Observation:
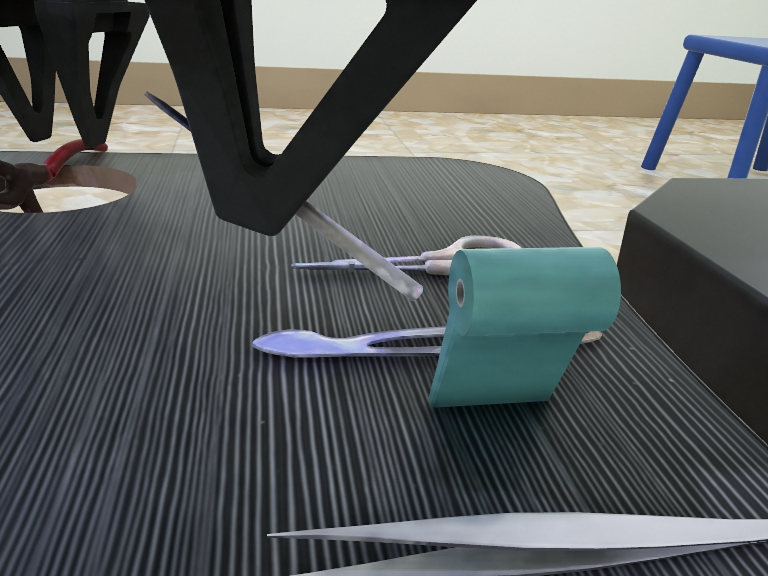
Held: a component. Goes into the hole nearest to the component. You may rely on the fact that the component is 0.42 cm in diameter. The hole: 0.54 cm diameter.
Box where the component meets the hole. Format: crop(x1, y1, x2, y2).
crop(280, 210, 500, 430)
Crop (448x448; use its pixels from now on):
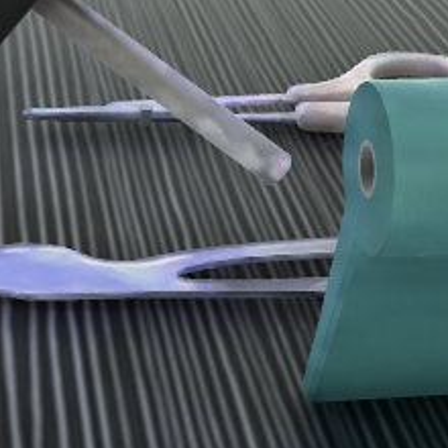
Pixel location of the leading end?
[282, 172]
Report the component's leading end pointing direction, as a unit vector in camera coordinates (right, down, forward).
[0.79, 0.58, 0.21]
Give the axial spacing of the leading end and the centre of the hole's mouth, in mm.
9 mm
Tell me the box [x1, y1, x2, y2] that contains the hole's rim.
[360, 144, 374, 192]
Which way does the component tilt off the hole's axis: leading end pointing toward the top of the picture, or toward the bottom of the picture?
down
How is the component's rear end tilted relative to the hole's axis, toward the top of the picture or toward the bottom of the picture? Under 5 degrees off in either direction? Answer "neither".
up
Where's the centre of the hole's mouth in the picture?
[367, 168]
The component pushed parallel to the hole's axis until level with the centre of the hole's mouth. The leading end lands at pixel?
[361, 170]
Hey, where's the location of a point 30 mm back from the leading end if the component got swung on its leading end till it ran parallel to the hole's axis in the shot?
[16, 179]
